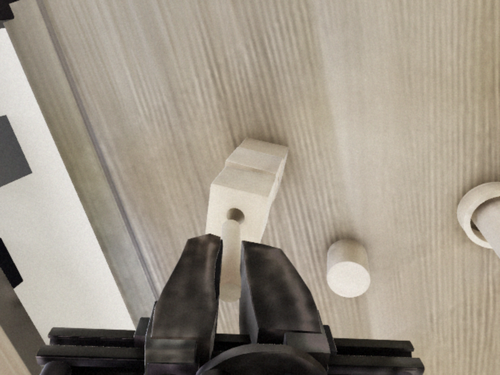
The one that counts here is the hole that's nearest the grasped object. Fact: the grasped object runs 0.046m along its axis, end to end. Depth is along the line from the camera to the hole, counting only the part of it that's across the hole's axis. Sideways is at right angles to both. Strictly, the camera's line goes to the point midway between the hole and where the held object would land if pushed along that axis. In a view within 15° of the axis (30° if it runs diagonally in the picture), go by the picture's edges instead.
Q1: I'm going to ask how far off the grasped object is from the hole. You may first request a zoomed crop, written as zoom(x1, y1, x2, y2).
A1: zoom(180, 190, 280, 290)
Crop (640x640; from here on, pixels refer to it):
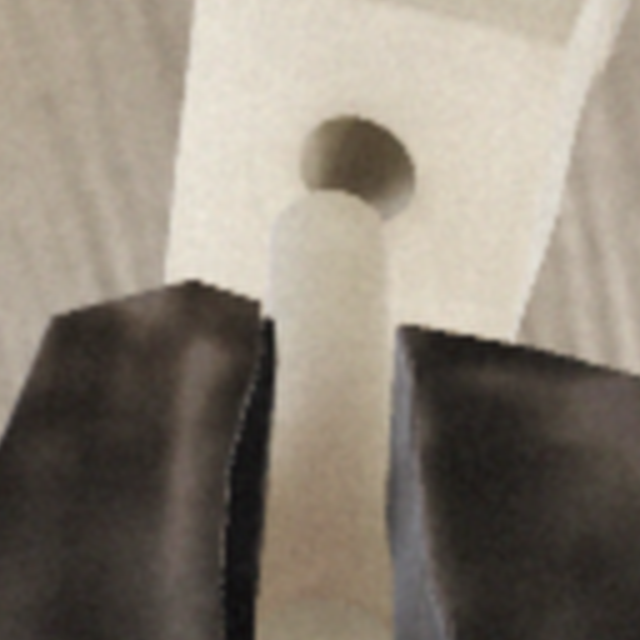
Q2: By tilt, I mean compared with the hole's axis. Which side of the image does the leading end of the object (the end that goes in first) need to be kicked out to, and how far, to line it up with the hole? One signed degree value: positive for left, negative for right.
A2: -13°
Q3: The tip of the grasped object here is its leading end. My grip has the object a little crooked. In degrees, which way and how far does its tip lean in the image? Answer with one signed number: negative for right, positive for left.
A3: 13°
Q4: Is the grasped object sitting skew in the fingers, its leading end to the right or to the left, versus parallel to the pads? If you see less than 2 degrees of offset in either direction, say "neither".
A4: neither
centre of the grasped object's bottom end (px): (328, 239)
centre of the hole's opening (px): (357, 171)
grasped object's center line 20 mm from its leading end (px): (325, 392)
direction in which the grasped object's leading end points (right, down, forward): [-0.04, -0.40, 0.92]
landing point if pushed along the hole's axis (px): (365, 169)
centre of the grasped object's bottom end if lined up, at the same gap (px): (319, 241)
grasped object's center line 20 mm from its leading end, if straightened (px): (249, 387)
